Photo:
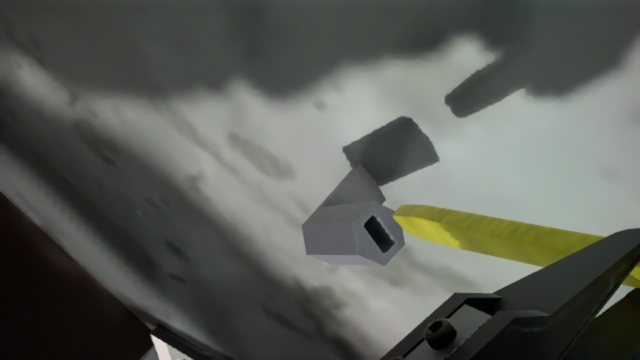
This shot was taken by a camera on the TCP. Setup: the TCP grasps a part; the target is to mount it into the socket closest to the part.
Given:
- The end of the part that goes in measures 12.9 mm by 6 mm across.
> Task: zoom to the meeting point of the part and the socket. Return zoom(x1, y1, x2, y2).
zoom(300, 130, 520, 350)
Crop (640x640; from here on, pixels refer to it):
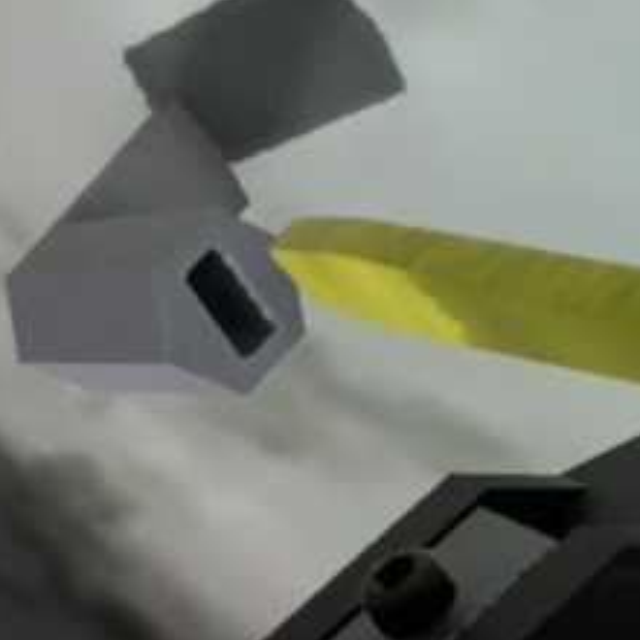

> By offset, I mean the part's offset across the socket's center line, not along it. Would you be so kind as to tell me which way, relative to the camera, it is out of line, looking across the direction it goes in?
Toward the camera

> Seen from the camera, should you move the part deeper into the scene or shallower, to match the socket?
Deeper

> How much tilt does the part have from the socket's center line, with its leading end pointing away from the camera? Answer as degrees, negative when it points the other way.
10.4

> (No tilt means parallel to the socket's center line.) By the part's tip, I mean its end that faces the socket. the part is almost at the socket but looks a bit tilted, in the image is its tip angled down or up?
its tip is angled up.

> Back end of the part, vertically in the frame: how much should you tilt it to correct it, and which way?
6.9°, up

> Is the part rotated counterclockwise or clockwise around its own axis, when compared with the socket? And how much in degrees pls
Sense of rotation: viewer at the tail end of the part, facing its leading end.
Counterclockwise, 7.0 deg

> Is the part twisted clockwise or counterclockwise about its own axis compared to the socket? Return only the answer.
Counterclockwise
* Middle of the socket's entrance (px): (231, 301)
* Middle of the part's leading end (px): (305, 259)
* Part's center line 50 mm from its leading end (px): (533, 306)
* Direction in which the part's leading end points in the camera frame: [-0.30, -0.03, 0.95]
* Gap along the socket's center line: 0.021 m
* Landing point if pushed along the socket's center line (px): (210, 266)
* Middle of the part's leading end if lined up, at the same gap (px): (328, 297)
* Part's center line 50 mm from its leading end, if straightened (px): (608, 238)
